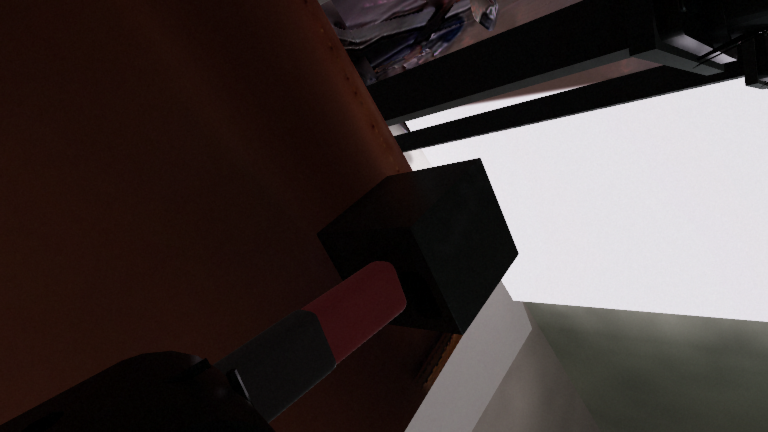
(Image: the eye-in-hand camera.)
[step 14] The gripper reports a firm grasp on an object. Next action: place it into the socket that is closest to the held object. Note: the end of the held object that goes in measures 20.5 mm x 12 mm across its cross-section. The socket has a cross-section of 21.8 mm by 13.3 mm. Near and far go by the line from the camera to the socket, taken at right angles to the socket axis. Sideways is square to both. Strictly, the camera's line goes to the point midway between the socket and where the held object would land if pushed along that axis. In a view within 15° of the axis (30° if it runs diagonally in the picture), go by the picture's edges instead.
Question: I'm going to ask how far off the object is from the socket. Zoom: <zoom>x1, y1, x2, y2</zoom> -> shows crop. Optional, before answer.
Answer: <zoom>180, 102, 510, 432</zoom>
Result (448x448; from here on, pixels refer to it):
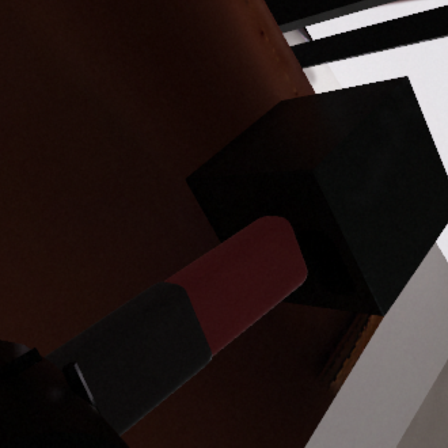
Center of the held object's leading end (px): [289, 243]
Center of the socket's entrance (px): [326, 263]
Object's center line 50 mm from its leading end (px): [138, 359]
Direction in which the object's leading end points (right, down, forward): [0.67, -0.41, 0.62]
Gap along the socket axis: 2.9 mm
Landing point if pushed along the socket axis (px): [296, 237]
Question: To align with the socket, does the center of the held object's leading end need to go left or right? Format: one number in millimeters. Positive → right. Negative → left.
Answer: 10.6
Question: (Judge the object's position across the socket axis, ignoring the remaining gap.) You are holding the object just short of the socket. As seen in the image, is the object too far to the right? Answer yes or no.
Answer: No
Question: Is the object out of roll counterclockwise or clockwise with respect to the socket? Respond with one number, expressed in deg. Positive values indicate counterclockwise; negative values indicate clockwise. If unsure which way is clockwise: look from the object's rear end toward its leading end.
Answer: 0
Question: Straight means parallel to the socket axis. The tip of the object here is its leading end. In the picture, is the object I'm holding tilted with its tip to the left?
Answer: No
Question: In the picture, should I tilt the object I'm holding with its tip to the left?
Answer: Yes
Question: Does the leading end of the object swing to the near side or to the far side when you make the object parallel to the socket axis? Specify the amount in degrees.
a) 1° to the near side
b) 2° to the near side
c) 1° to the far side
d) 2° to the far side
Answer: b
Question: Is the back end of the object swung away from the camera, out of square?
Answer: No
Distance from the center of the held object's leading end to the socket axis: 10.6 mm
